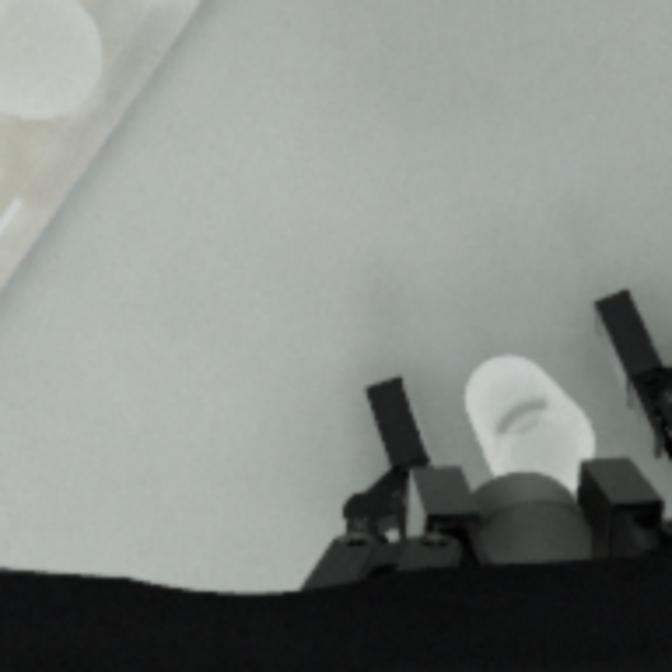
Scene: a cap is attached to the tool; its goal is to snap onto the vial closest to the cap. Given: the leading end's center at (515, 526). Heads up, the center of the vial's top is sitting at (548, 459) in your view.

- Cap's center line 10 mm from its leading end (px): (527, 554)
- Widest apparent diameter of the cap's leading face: 131 px
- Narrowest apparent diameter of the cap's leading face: 107 px
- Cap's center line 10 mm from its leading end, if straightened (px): (521, 541)
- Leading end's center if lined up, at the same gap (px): (569, 490)
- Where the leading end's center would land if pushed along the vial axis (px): (500, 491)

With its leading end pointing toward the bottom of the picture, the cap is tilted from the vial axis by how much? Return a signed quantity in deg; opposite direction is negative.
-13

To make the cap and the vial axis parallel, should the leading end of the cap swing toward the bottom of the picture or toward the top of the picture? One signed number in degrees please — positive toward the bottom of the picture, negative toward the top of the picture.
13

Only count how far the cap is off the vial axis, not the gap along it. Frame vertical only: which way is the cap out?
Toward the bottom

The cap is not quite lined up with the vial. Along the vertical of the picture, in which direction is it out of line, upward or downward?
Downward

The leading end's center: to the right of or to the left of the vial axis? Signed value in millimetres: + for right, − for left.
-8

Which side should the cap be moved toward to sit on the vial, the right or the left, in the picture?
right
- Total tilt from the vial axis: 14 degrees
